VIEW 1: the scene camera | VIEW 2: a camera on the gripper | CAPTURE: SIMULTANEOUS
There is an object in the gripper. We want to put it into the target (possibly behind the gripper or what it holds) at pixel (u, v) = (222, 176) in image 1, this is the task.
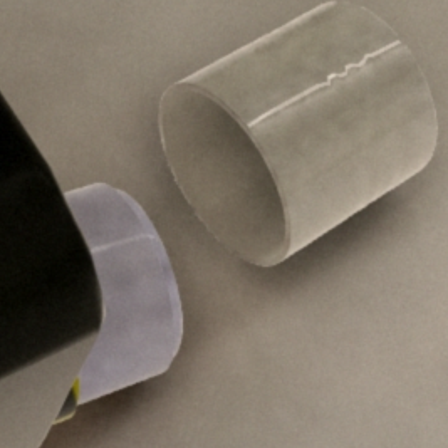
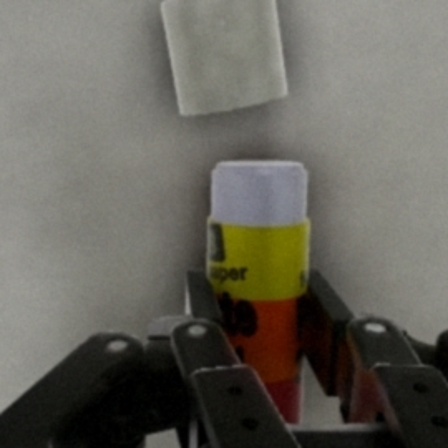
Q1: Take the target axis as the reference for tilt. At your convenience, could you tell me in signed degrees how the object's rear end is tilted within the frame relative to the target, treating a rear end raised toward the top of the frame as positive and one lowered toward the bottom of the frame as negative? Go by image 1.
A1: +12°
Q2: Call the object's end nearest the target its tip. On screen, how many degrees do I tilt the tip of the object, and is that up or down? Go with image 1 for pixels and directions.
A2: 12°, up
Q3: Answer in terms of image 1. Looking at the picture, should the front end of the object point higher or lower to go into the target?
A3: higher
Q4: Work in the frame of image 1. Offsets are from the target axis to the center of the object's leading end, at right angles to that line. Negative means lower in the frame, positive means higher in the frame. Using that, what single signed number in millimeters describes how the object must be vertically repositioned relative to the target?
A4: +5.7 mm
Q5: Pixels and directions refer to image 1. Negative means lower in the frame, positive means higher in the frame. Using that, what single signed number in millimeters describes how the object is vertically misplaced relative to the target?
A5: -5.7 mm
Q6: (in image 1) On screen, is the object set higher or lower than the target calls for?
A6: lower
